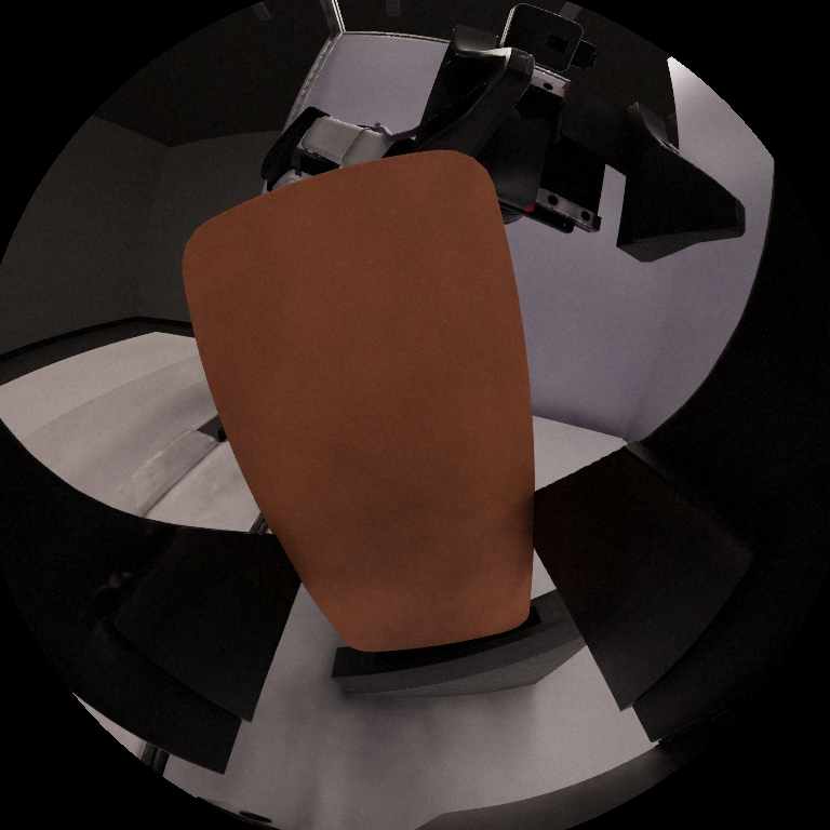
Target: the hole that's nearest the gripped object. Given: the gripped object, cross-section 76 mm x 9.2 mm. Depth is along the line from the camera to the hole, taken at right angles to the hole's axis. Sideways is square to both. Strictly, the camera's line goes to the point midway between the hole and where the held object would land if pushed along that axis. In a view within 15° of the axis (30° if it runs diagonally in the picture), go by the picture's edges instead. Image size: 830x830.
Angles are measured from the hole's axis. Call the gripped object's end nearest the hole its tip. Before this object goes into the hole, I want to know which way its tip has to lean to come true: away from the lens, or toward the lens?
Toward the lens
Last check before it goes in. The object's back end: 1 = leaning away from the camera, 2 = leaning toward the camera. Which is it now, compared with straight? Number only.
2
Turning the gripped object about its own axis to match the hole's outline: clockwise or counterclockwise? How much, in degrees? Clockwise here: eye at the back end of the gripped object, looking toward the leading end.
counterclockwise, 0.1°
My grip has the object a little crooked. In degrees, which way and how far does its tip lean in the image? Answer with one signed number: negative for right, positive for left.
7.6°
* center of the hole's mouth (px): (454, 641)
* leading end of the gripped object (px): (438, 637)
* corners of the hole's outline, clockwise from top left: (376, 648), (534, 605), (542, 622), (374, 666)
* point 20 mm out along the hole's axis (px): (439, 619)
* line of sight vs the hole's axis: 34.5°
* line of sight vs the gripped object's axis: 29.4°
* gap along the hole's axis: 8.3 mm
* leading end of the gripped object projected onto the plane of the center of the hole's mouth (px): (444, 645)
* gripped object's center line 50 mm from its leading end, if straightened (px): (389, 563)
